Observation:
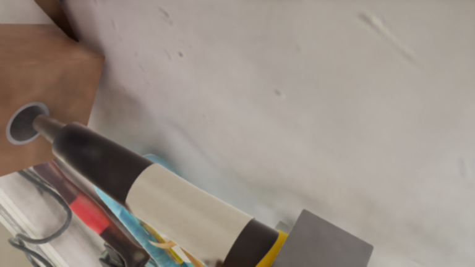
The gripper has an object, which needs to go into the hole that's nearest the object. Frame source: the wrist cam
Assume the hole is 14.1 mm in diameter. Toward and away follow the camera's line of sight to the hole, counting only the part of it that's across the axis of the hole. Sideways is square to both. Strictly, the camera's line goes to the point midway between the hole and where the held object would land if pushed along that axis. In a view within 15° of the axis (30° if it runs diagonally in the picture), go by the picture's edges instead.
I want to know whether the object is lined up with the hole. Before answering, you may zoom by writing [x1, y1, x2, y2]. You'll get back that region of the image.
[0, 20, 210, 230]
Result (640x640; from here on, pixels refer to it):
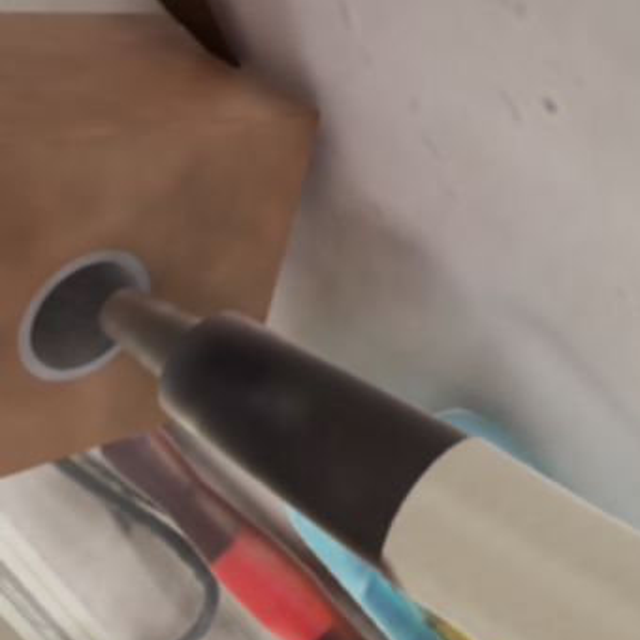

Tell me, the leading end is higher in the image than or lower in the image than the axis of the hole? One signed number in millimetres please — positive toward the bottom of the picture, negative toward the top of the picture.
-2.7

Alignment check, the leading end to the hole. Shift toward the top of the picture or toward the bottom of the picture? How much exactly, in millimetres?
2.7 mm down

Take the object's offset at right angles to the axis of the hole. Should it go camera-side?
No.

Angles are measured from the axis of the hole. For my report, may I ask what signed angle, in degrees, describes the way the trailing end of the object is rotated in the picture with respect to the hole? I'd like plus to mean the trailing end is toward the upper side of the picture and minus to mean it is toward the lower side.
+3°

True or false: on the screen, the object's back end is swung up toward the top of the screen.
True

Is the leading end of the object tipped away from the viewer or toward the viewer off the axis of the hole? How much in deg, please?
1° toward

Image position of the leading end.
(121, 310)

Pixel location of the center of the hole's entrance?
(86, 316)

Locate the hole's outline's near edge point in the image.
(50, 290)

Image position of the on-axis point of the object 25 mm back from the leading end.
(290, 417)

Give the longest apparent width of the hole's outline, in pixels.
129

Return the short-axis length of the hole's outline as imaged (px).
83

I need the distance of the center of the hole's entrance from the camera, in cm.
16.7 cm

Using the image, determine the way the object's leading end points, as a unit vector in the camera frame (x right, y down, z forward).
[-0.84, -0.46, 0.27]

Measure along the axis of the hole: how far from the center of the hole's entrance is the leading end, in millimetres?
4.8 mm

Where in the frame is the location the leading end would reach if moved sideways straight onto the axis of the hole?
(115, 336)

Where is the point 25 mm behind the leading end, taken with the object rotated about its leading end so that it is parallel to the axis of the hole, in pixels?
(281, 424)

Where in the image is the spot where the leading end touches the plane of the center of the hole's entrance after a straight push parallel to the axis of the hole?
(92, 289)
